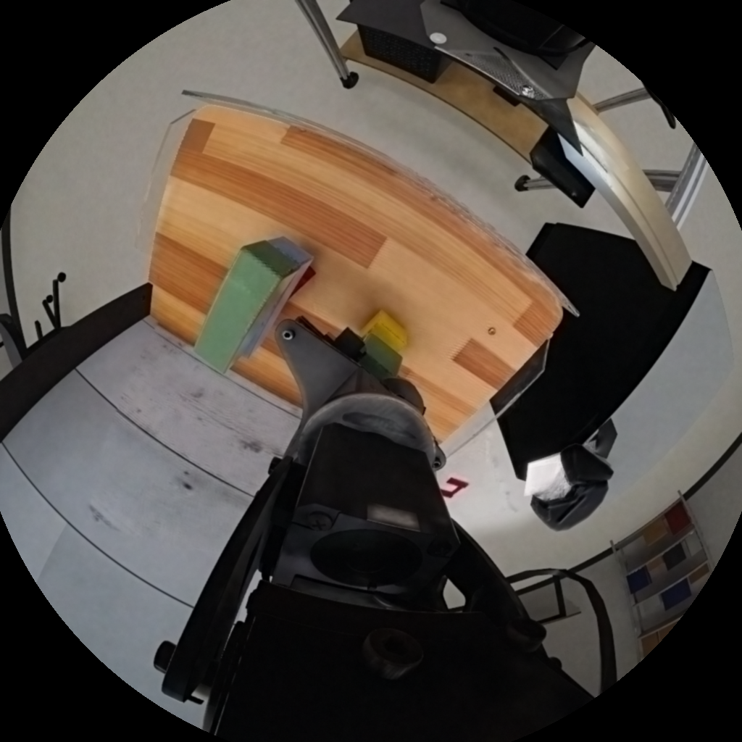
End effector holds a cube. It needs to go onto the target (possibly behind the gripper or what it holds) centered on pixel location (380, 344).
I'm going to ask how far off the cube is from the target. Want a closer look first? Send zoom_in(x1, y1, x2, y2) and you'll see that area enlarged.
zoom_in(310, 280, 420, 390)
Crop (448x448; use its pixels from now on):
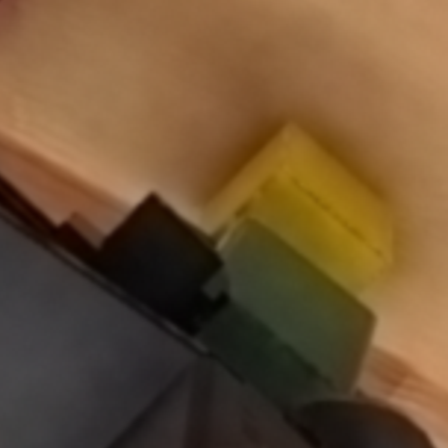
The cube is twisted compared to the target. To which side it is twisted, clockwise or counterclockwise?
Counterclockwise
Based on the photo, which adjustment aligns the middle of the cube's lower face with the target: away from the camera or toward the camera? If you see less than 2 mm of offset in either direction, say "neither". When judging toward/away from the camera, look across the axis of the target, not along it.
away
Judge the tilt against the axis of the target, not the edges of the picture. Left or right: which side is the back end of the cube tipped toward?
Left
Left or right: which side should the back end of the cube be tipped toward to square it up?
Right
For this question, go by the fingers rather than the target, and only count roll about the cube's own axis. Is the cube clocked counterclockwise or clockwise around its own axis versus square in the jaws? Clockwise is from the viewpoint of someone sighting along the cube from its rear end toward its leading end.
counterclockwise
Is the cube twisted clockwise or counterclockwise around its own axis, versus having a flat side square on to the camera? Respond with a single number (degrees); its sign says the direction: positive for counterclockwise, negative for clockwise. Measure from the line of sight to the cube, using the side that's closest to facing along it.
-13
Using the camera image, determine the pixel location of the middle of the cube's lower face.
(263, 319)
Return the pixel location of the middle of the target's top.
(288, 264)
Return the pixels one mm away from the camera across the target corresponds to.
4.5
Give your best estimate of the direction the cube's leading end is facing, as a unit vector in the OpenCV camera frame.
[0.24, -0.49, 0.84]
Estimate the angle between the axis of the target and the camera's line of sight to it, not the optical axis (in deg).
28
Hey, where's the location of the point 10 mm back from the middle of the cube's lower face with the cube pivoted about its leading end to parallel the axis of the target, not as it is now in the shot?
(258, 350)
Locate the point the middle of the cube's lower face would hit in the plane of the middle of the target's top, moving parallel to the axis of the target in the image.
(276, 243)
